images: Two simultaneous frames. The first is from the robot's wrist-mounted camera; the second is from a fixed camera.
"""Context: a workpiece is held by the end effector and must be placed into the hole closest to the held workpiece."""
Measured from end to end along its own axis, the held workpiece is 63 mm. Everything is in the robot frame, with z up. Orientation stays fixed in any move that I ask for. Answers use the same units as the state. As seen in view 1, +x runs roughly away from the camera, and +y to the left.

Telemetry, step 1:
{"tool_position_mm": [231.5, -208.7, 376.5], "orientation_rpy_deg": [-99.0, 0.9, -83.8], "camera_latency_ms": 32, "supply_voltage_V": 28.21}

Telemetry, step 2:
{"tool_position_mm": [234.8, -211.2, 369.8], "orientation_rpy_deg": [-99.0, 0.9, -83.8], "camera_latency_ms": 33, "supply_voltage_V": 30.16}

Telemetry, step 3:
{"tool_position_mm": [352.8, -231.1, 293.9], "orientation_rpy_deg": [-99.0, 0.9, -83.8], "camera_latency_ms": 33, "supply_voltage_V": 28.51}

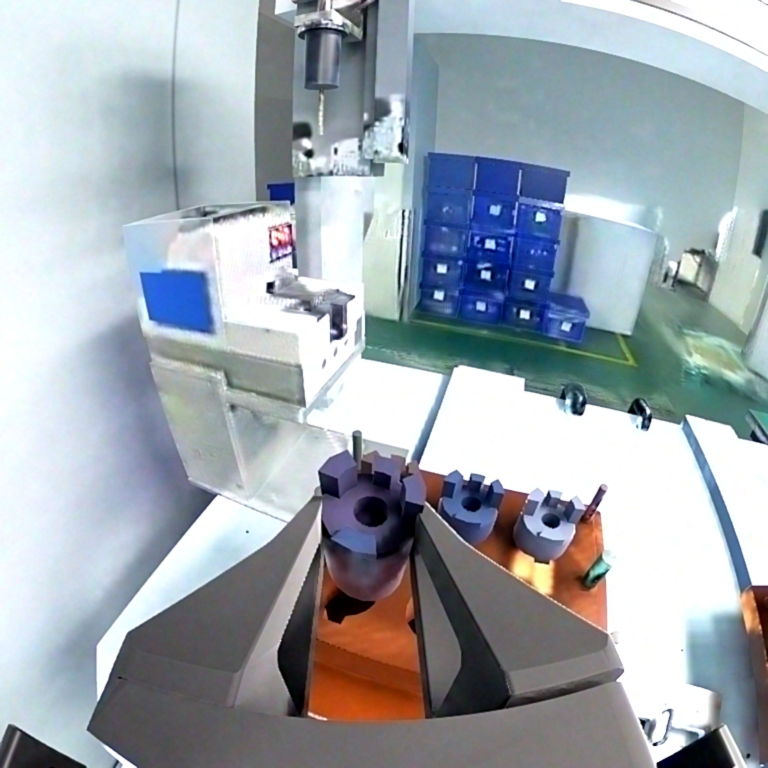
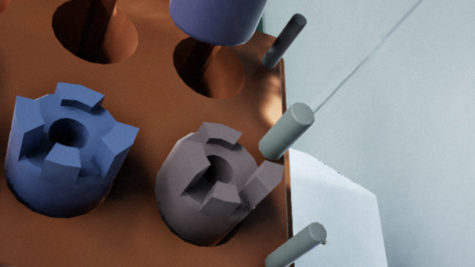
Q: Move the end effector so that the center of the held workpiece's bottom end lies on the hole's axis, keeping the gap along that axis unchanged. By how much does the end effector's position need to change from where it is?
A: [-0.8, 8.8, 0.0]

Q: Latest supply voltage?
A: 28.51 V

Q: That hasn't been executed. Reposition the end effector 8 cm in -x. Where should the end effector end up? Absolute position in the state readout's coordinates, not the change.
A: [272.8, -231.1, 293.9]
